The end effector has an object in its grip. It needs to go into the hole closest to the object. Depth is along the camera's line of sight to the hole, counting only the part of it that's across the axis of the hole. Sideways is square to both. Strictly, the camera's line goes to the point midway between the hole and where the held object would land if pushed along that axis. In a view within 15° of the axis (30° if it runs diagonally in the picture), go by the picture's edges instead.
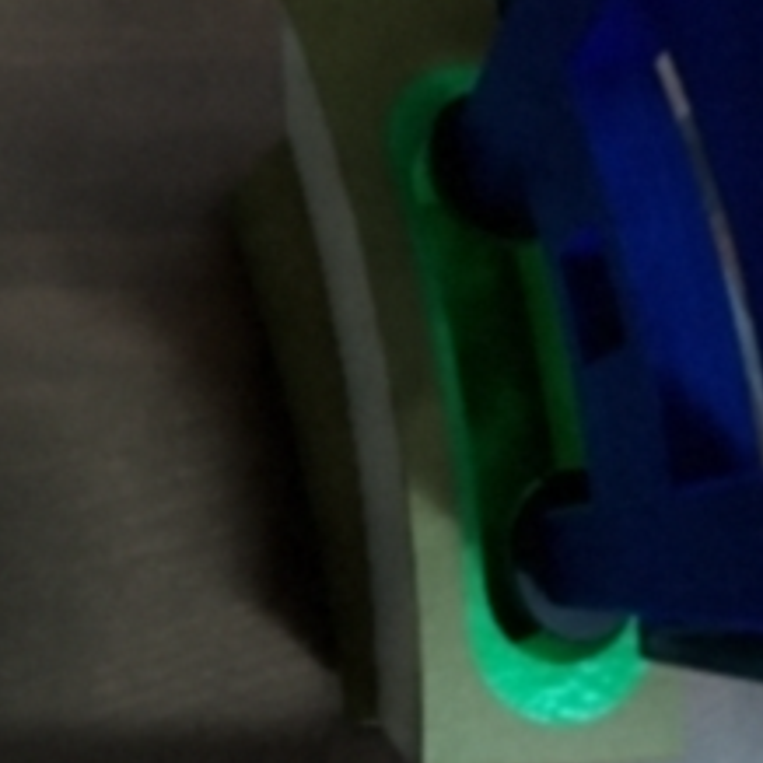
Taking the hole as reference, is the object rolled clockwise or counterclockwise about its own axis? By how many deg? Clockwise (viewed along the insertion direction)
Counterclockwise, 1°
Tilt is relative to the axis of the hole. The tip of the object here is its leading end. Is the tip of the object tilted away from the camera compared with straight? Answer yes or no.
no
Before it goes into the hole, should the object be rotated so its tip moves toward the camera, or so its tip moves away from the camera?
It should be rotated so its tip moves away from the camera.
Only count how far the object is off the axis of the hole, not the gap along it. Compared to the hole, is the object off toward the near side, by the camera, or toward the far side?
Toward the far side, 1.0 mm.
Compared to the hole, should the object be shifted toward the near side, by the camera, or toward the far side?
Toward the near side, 1.0 mm.
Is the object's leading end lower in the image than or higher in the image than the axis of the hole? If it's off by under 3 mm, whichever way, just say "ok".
ok
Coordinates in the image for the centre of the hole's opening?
(538, 376)
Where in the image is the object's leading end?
(543, 357)
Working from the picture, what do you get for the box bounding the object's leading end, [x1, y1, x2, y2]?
[425, 102, 638, 640]
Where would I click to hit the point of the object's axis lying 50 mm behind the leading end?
(697, 249)
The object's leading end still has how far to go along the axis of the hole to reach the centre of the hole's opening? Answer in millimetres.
4.0 mm
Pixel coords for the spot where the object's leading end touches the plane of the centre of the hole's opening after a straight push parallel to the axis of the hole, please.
(536, 363)
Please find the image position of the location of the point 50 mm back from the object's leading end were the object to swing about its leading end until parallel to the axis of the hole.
(672, 249)
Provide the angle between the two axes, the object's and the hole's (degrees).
3°
